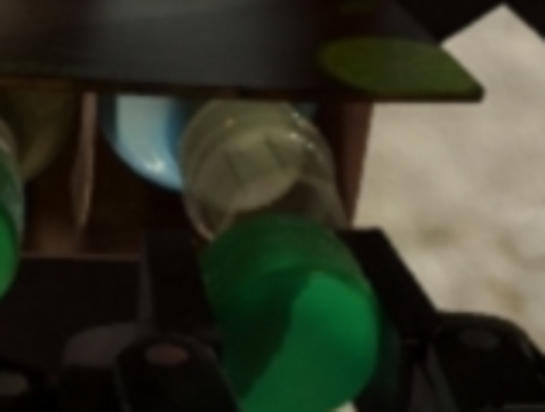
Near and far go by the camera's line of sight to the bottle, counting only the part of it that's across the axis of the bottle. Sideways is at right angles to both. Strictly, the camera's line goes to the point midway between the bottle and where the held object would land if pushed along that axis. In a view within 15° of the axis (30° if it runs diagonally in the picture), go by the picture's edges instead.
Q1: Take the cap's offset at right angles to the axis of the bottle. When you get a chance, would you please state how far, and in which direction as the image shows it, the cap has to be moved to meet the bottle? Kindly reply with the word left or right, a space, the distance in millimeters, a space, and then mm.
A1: right 5.6 mm
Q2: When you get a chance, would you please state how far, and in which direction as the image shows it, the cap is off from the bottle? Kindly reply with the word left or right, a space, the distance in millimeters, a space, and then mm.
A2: left 5.6 mm
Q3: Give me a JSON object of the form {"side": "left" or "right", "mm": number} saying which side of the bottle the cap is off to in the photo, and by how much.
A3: {"side": "left", "mm": 5.6}
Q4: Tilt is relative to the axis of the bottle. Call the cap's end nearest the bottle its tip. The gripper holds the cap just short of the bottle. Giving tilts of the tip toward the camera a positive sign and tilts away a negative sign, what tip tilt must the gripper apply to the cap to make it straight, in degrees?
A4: +5°
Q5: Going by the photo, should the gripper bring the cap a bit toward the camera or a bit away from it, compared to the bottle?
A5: A bit toward the camera, 3.6 mm.
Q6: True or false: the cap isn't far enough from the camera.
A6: False
